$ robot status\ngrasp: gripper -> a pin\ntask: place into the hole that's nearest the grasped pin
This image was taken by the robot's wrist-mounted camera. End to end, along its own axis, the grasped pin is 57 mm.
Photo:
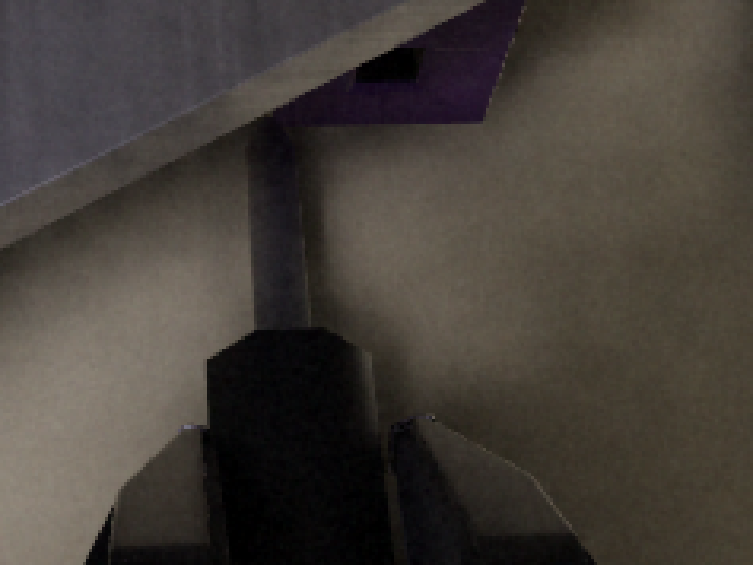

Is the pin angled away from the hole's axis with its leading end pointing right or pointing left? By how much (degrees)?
2 degrees left
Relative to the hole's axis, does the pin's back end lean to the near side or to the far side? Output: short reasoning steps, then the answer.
If it were straight, the pin would be seen about 58° from end-on
It's seen about 47° from end-on
Its back end leans 58 - 47 = 11° to the near side, so its leading end points to the far side
=> near side
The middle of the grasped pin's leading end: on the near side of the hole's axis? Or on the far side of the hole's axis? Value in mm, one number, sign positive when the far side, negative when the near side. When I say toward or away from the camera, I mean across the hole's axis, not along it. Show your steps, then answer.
Leading end at (267, 122), hole at (389, 69)
Gap along the axis ≈ 3.9 mm
Pushed straight in, it lands at (265, 87)
Its miss has a component of 8.3 px to the far side
Scale that way ≈ 5.73 px/mm
Offset = 8.3 / 5.73 = 1.4 mm
=> 1.4
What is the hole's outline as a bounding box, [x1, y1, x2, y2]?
[355, 49, 426, 88]
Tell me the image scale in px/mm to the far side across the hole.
5.8
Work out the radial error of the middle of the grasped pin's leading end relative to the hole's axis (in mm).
12.2
